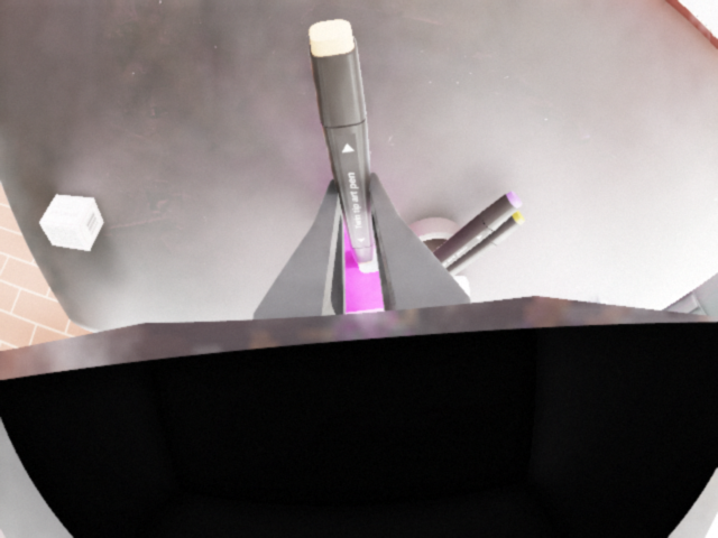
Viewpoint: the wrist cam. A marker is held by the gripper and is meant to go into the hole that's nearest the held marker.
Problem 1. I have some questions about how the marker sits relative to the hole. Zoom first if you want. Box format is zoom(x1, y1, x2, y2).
zoom(310, 180, 430, 300)
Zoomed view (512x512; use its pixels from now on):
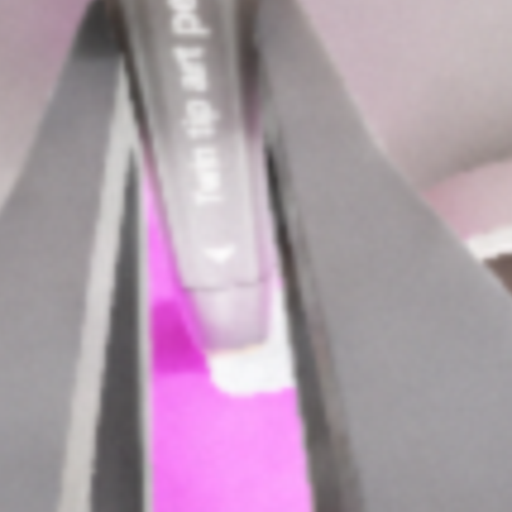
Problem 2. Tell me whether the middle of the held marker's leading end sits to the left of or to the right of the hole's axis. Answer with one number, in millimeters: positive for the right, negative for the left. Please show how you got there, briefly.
Leading end at (231, 325), hole at (266, 340)
Gap along the axis ≈ 2.5 mm
Pushed straight in, it lands at (234, 334)
Its miss has a component of 29.3 px to the left
Scale that way ≈ 6.75 px/mm
Offset = 29.3 / 6.75 = 4.3 mm
Answer: -4.3
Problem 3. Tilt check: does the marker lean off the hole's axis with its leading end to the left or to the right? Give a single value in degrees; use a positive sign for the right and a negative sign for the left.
-3
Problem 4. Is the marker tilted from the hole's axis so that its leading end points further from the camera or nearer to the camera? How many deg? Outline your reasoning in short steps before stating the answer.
Leading end at (231, 325)
50 mm back along its center line: (208, 162)
If it were straight, that would be at (163, 84)
The difference has a component of 76.2 px nearer to the camera
At about 5.96 px/mm, that's 76.2 / 5.96 = 12.8 mm
Its tail end leans asin(12.8 / 50) = 15° that way, so its leading end points further from the camera
Answer: Further, 15 degrees
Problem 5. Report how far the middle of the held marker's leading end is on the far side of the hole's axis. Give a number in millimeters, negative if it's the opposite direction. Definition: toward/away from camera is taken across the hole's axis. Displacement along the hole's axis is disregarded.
2.5
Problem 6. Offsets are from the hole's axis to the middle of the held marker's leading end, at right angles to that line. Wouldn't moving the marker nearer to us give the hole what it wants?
Yes
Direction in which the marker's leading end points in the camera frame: [0.07, 0.34, 0.94]
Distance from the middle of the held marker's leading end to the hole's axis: 5.0 mm
